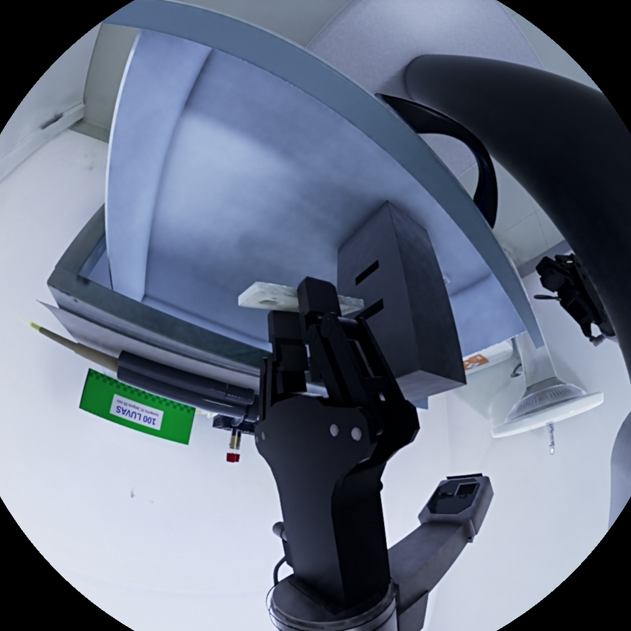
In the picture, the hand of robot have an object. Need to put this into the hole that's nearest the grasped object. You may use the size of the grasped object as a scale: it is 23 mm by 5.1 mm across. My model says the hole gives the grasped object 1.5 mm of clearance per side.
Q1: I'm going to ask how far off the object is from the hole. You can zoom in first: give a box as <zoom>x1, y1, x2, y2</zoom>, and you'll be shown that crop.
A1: <zoom>230, 190, 430, 390</zoom>
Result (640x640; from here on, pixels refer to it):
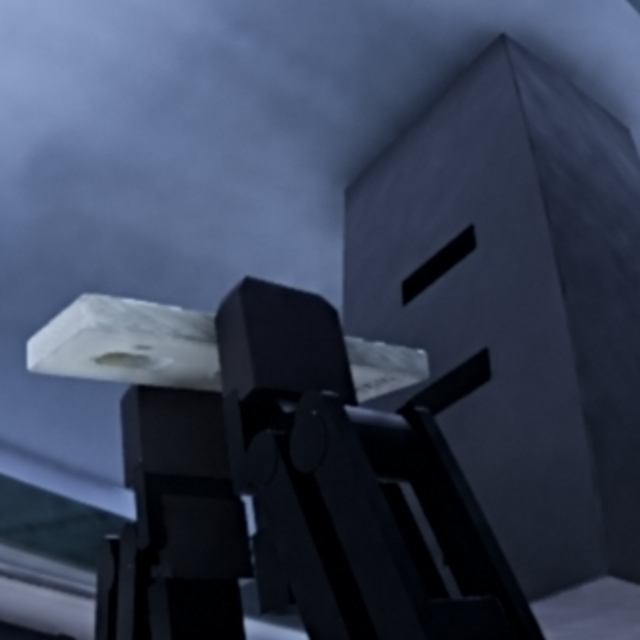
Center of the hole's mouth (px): (445, 391)
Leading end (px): (388, 380)
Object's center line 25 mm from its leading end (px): (286, 366)
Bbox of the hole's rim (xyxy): [405, 345, 491, 433]
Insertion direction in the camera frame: [0.85, 0.32, 0.41]
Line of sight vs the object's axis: 45 degrees
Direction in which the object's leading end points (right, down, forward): [0.79, 0.08, 0.60]
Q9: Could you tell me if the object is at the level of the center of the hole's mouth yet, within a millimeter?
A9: No
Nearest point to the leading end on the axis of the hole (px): (391, 366)
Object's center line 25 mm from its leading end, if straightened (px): (278, 333)
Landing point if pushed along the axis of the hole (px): (443, 404)
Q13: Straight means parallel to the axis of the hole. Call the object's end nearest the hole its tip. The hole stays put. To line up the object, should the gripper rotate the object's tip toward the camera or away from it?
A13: Rotate the tip 15° toward the camera.
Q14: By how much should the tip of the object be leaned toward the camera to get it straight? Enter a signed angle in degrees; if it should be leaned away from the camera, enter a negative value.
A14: 15°
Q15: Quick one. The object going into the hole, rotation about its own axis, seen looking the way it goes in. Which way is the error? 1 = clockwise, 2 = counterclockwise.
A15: 1
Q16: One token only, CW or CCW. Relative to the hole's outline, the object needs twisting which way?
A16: CCW
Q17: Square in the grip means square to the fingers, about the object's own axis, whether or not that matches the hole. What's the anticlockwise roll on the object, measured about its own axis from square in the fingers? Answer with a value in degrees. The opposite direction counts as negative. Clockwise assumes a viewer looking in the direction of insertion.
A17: -11
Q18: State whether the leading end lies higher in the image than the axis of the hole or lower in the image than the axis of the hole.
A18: Lower
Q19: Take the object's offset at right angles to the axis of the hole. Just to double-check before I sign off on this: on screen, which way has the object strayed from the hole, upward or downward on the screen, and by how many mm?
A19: Downward, 3 mm
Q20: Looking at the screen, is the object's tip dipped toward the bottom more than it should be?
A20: No
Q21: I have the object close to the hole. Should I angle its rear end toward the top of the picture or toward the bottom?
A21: Top
